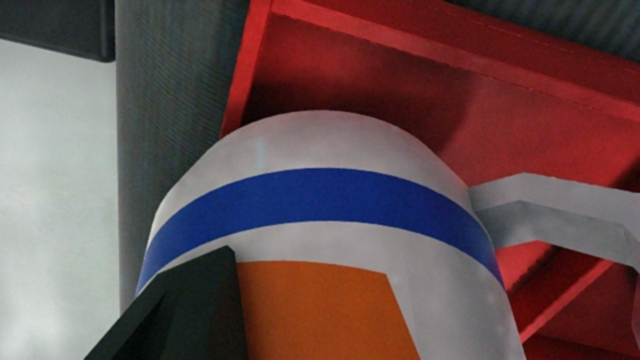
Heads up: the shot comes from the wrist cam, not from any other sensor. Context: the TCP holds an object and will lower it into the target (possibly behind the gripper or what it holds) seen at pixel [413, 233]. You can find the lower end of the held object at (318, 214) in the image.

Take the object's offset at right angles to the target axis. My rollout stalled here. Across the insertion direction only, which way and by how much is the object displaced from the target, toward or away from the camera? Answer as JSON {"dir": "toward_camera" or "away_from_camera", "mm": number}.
{"dir": "toward_camera", "mm": 9.3}
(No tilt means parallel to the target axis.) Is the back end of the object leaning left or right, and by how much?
Right, 5°
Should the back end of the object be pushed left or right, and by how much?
Left, 5°
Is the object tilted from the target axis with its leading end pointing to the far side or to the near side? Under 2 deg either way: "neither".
neither
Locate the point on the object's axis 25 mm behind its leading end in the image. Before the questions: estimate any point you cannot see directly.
(321, 337)
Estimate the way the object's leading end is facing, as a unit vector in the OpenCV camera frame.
[-0.02, -0.71, 0.71]
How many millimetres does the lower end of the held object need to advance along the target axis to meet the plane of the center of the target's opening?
3.6 mm
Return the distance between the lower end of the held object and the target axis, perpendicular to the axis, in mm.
20.2 mm
